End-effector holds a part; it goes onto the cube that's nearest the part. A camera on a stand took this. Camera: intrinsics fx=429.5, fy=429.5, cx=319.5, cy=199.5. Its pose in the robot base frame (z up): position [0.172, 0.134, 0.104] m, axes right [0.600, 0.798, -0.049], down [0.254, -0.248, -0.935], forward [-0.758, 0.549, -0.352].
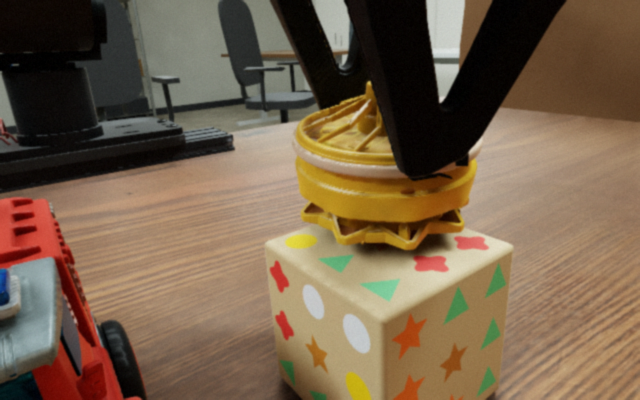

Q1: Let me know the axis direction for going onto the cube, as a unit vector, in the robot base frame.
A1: [0.00, 0.00, -1.00]

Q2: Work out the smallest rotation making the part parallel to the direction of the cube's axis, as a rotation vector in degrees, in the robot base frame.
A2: [-3, -6, 0]

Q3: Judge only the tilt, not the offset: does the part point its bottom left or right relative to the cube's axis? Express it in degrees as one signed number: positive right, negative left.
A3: -2

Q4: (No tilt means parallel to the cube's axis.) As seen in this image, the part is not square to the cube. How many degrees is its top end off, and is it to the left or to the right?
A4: 2 degrees, to the right

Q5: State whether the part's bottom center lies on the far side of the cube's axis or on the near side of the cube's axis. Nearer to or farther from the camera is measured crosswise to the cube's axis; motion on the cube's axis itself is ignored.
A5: Far side

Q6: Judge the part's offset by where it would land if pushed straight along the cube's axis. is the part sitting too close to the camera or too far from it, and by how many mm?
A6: too far from the camera, 12.0 mm

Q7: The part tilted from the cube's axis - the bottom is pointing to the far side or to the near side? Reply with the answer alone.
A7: Far side

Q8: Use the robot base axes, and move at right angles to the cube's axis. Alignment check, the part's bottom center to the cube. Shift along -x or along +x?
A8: +x
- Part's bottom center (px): (382, 204)
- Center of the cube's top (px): (384, 241)
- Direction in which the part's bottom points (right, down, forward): [0.03, 0.89, 0.45]
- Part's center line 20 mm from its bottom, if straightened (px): (382, 139)
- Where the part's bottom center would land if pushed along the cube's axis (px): (382, 223)
